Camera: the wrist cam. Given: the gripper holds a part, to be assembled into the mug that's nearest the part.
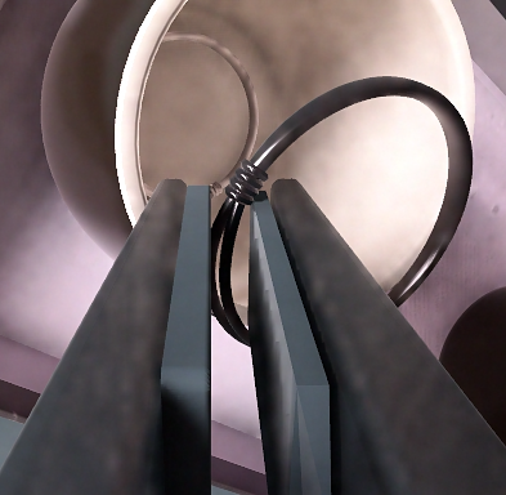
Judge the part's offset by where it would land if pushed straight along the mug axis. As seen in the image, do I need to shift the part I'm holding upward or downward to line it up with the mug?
upward
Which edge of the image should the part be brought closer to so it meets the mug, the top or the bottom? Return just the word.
top
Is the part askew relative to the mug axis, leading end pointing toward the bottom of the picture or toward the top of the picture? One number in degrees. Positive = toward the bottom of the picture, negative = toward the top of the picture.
-13
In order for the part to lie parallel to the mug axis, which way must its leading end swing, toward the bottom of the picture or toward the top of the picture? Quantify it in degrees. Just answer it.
Down, 13°
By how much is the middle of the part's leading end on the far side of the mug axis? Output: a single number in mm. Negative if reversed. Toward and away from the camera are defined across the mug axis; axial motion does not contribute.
-2.8
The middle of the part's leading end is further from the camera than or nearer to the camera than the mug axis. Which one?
Nearer
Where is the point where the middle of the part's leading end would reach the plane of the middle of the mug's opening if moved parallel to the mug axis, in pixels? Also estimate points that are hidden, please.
[285, 208]
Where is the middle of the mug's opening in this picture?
[320, 142]
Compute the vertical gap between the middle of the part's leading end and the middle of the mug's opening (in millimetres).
15.7 mm
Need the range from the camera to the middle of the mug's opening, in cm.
9.9 cm
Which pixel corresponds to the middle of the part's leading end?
[335, 229]
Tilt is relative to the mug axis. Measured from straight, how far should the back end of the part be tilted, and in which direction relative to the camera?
11°, toward the camera
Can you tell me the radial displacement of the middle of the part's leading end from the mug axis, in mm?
13.0 mm
